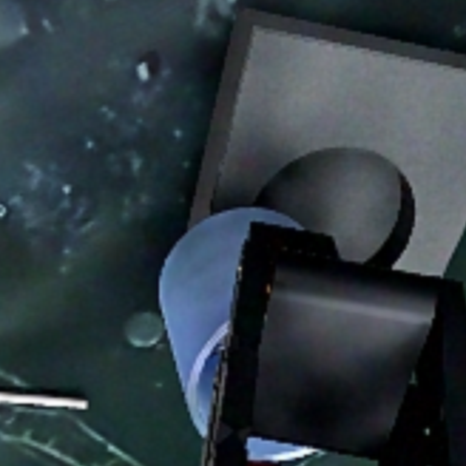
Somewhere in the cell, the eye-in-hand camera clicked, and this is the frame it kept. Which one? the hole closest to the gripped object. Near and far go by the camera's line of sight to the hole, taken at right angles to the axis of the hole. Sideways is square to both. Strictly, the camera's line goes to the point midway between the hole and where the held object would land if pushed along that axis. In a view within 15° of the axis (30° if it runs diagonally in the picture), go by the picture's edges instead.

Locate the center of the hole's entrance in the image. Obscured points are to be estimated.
[330, 229]
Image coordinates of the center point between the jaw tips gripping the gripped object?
[264, 337]
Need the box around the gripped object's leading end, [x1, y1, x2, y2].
[159, 207, 319, 352]
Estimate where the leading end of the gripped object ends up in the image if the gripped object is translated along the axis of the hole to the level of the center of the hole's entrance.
[235, 266]
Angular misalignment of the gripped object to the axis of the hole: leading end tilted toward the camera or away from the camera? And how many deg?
1° away
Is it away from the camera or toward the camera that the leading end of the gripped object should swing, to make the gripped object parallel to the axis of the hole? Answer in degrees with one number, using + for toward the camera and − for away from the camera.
+1
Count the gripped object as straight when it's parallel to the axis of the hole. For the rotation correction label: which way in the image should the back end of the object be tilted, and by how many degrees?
Left, 6°
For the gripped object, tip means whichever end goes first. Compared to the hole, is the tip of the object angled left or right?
Left.
